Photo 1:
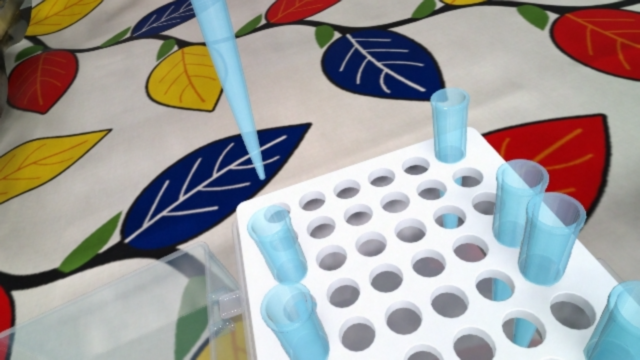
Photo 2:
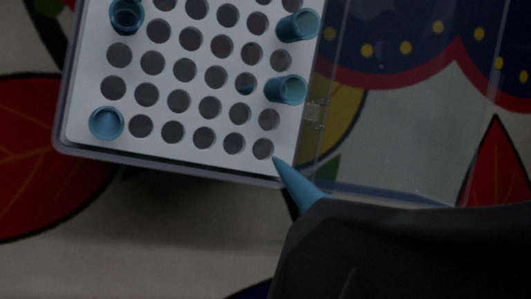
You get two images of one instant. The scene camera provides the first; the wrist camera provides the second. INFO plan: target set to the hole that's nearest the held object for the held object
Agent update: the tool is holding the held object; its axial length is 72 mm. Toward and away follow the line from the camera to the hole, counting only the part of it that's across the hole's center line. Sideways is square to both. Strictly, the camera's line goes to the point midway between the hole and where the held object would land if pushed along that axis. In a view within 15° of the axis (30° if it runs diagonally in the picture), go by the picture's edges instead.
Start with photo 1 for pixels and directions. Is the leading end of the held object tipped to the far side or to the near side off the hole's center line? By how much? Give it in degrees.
Near side, 7.5 deg
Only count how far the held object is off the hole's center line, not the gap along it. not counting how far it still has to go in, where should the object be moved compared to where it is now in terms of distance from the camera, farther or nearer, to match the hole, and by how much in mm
nearer, 1.6 mm
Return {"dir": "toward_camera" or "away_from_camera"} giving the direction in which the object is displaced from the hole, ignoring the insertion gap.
{"dir": "away_from_camera"}
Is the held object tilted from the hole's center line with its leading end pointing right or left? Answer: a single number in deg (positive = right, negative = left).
-5.4
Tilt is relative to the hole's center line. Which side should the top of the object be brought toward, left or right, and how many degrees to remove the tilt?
Left, 5.4°
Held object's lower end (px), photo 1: (262, 177)
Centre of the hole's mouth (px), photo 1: (277, 211)
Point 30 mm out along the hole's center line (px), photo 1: (241, 130)
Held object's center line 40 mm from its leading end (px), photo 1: (216, 27)
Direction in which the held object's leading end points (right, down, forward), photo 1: [0.17, 0.80, 0.58]
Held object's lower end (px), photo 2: (273, 158)
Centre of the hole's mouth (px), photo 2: (263, 149)
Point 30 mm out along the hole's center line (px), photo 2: (292, 158)
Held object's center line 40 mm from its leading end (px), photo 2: (305, 194)
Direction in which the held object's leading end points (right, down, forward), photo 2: [-0.18, -0.21, 0.96]
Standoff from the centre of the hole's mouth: 12.6 mm
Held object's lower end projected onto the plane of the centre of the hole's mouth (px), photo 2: (262, 154)
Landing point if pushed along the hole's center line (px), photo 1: (275, 208)
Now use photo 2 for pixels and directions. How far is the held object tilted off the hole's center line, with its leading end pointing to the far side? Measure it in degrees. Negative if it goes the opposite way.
3.4
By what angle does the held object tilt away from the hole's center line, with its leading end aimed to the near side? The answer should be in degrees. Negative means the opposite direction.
-3.4
